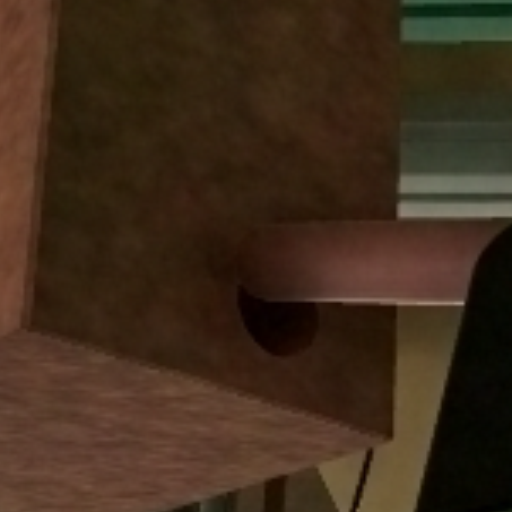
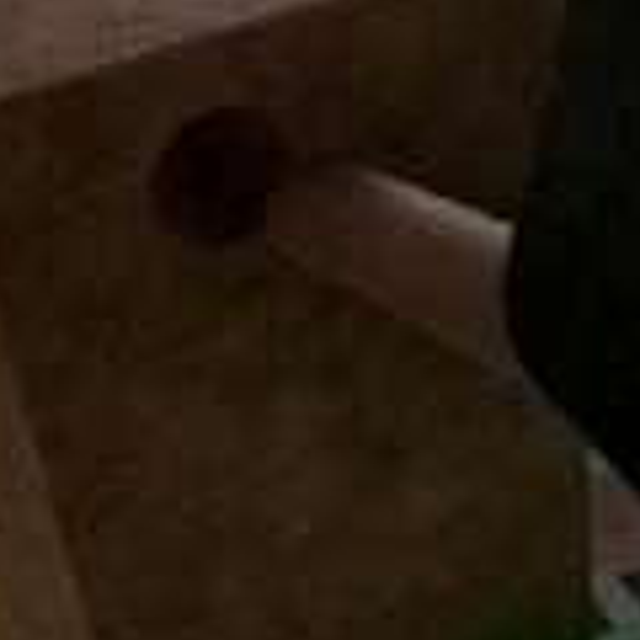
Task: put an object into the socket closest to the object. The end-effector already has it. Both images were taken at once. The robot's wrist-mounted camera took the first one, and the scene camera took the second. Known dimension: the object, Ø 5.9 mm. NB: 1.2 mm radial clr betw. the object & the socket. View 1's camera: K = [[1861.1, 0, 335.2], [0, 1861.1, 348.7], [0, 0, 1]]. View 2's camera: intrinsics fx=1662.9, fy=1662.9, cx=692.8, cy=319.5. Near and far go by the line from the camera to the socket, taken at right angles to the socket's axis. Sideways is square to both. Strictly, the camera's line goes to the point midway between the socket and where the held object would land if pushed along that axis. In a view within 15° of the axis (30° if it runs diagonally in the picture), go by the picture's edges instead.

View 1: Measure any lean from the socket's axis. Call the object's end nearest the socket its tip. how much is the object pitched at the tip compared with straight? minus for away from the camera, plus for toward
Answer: -8°
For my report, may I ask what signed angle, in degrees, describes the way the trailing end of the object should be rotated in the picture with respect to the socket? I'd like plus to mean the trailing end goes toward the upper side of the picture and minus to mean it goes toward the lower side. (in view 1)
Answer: +14°
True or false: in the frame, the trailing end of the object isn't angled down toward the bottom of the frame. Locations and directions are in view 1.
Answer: False
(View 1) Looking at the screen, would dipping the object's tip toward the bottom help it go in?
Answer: Yes
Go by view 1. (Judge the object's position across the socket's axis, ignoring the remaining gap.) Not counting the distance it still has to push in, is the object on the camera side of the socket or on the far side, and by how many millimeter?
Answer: On the camera side, 2 mm.
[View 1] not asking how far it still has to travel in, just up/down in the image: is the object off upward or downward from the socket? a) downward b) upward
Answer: b
